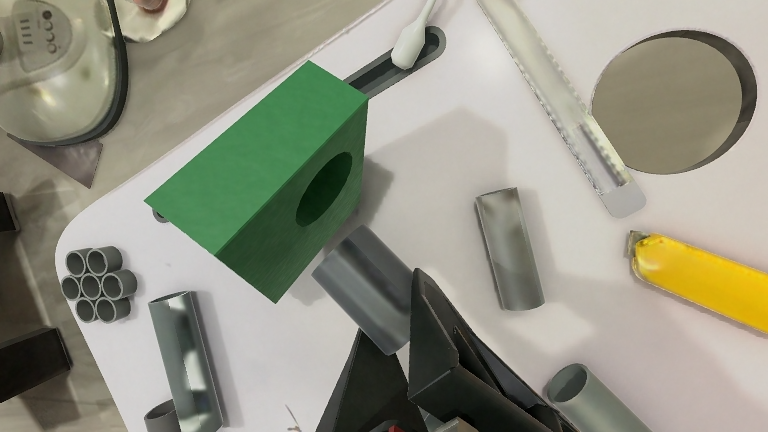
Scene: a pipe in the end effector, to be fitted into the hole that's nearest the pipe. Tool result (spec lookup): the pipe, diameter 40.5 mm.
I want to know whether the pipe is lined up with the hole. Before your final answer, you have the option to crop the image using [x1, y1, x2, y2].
[160, 80, 460, 380]
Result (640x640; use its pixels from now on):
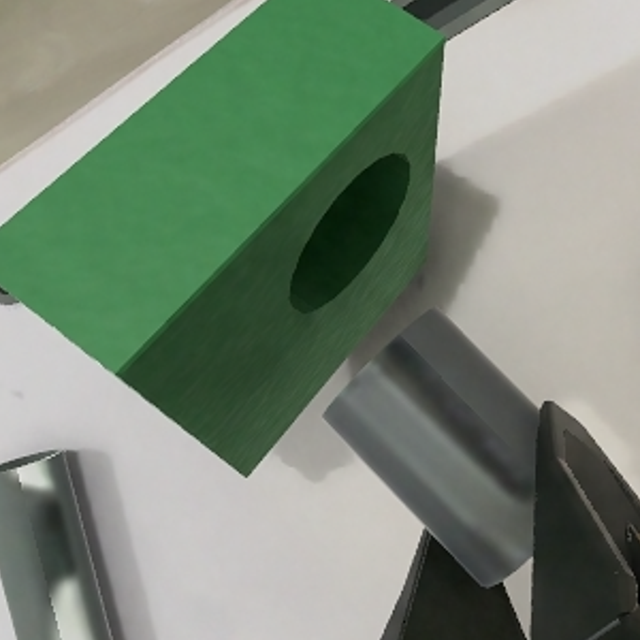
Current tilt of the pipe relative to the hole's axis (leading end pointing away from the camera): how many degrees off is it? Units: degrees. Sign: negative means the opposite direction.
-5
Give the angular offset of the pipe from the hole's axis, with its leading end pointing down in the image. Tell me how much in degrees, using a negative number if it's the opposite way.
-10
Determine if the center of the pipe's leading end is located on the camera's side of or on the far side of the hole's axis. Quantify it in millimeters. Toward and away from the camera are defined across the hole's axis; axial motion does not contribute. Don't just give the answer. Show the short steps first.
Leading end at (381, 362), hole at (353, 235)
Gap along the axis ≈ 21.6 mm
Pushed straight in, it lands at (315, 315)
Its miss has a component of 16.5 px away from the camera
Scale that way ≈ 1.27 px/mm
Offset = 16.5 / 1.27 = 13.0 mm
=> Far side, 13.0 mm
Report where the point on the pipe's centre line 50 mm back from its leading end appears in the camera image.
(519, 503)
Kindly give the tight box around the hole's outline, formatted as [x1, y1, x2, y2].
[289, 153, 410, 313]
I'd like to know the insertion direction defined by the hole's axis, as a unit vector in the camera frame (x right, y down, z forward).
[-0.82, -0.56, 0.15]
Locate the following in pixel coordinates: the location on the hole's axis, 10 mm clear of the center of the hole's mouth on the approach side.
(386, 257)
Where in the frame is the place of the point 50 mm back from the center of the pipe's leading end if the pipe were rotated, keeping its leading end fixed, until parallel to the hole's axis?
(543, 478)
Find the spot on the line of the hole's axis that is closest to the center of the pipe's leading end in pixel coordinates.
(424, 283)
